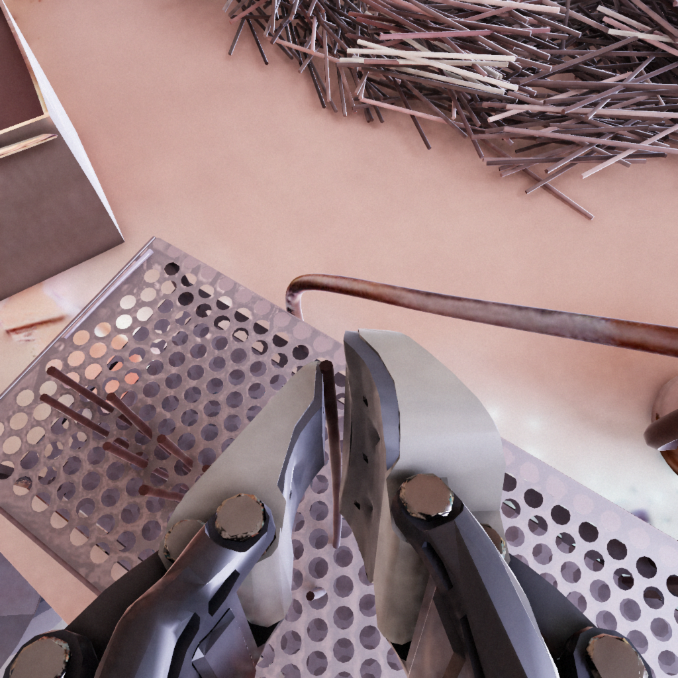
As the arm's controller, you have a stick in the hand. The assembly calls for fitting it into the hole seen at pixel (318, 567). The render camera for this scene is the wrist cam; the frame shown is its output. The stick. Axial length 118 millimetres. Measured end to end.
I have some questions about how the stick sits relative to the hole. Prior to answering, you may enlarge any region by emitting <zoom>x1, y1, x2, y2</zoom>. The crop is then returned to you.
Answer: <zoom>300, 480, 400, 580</zoom>
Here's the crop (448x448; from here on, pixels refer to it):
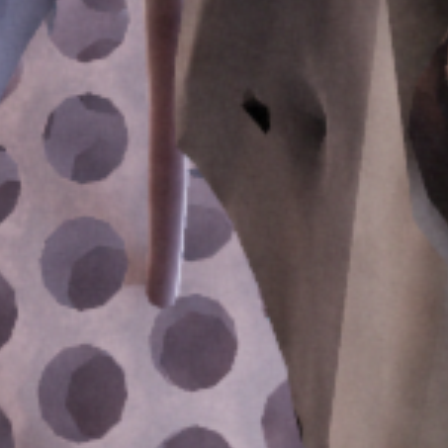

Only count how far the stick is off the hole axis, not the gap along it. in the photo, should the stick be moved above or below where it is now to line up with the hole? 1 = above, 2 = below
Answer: 2

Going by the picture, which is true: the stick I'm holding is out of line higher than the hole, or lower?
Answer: higher

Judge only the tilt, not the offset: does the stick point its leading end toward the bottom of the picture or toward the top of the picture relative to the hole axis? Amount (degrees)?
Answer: Down, 16°

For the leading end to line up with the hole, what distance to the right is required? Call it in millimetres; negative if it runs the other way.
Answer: -7.2

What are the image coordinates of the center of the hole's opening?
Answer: (82, 393)

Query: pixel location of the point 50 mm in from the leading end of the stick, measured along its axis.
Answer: (149, 57)

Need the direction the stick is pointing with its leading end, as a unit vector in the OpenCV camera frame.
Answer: [0.01, 0.65, 0.76]

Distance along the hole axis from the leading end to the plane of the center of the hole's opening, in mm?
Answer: Unclear when looking along the axis: probably 0 to 11 mm. A look from the side would settle it.

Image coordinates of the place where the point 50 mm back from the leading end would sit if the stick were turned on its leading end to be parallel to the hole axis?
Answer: (142, 256)

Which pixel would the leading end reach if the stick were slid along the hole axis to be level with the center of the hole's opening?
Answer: (163, 294)

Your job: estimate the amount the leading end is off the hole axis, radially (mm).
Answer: 10.9 mm
